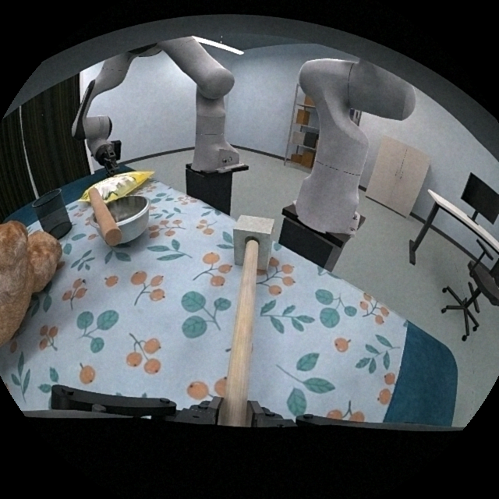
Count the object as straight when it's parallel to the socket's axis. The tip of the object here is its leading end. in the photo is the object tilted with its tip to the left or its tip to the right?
left

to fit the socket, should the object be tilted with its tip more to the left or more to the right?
right

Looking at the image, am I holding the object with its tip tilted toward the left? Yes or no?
Yes

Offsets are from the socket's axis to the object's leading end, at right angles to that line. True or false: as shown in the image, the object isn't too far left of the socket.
True

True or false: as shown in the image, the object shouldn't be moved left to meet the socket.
False

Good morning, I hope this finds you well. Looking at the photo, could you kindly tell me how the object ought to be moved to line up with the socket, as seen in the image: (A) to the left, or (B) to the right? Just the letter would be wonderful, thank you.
A

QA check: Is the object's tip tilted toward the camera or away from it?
The tip is tilted 6.1° away from the camera.

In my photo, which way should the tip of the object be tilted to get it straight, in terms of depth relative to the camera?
Toward the camera
